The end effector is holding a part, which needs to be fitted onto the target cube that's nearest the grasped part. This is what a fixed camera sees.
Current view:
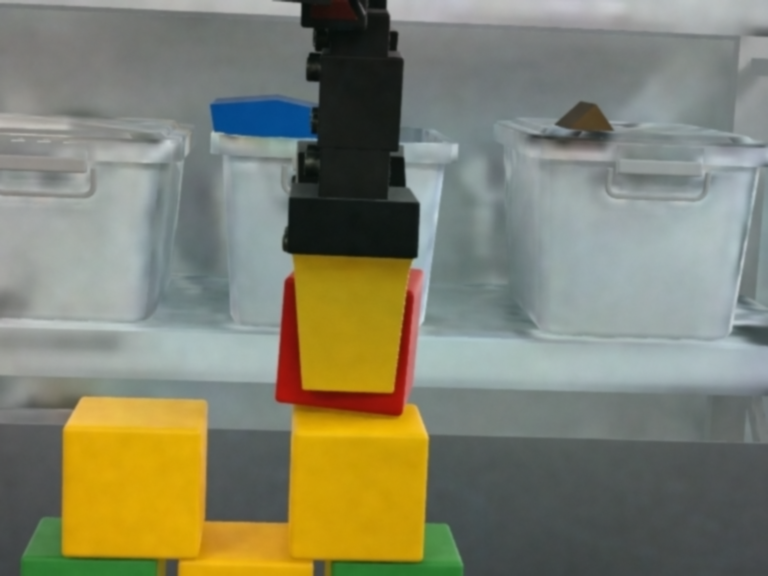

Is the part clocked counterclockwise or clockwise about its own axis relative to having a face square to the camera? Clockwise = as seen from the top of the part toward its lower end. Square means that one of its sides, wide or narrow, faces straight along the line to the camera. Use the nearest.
Clockwise
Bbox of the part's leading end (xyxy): [273, 372, 413, 418]

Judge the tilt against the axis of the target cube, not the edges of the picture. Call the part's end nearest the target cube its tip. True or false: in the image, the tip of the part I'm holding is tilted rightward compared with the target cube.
False

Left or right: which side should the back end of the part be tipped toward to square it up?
Left
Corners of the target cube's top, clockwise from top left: [292, 400], [417, 403], [429, 434], [293, 431]

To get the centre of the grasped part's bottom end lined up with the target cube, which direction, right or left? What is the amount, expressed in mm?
Right, 3.1 mm

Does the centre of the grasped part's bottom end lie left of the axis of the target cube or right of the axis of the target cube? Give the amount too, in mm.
Left, 3.1 mm
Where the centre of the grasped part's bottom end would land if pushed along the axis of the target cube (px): [345, 401]

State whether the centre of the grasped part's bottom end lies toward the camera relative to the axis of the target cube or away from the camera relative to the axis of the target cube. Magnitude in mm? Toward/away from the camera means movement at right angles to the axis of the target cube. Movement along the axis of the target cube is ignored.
Away, 15.5 mm

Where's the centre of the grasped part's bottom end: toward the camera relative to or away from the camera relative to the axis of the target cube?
Away
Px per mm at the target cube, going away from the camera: 1.0

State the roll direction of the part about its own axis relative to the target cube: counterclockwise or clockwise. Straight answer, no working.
Clockwise
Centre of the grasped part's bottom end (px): [345, 394]
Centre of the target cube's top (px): [358, 416]

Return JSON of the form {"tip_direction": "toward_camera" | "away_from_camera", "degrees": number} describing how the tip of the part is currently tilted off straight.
{"tip_direction": "away_from_camera", "degrees": 3}

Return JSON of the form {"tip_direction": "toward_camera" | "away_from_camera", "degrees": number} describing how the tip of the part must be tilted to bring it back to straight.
{"tip_direction": "toward_camera", "degrees": 3}
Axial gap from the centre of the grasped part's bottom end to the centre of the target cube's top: 1.7 mm
